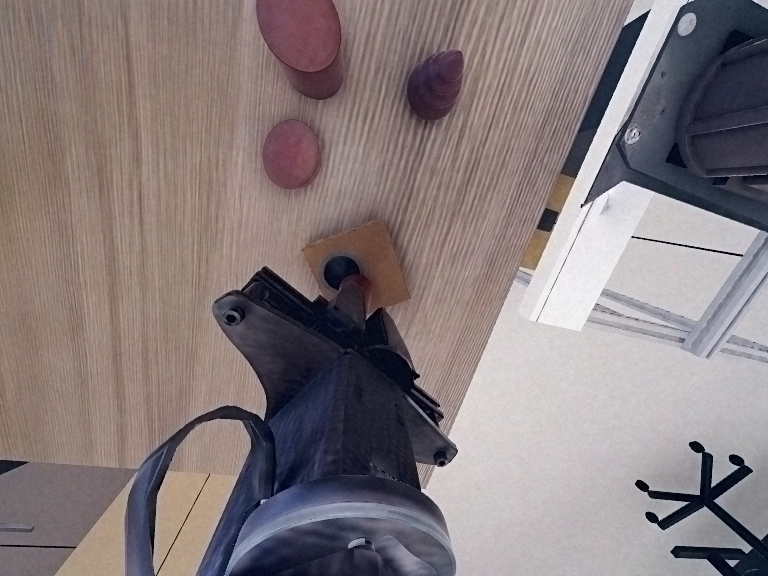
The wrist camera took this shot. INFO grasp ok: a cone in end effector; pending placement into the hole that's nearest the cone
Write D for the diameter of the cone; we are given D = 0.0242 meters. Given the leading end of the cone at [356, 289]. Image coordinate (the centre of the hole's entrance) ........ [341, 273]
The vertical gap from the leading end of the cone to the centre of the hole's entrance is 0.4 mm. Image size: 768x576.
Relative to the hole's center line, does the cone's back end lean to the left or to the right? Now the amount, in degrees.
right, 1°

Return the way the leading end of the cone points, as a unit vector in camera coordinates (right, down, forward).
[-0.12, -0.31, 0.94]

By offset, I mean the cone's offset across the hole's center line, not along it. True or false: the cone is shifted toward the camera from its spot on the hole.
False

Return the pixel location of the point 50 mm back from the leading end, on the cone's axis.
[357, 318]

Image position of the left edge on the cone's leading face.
[339, 288]

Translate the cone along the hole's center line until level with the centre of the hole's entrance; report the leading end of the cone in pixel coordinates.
[356, 289]

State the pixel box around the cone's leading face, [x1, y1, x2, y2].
[339, 273, 372, 305]
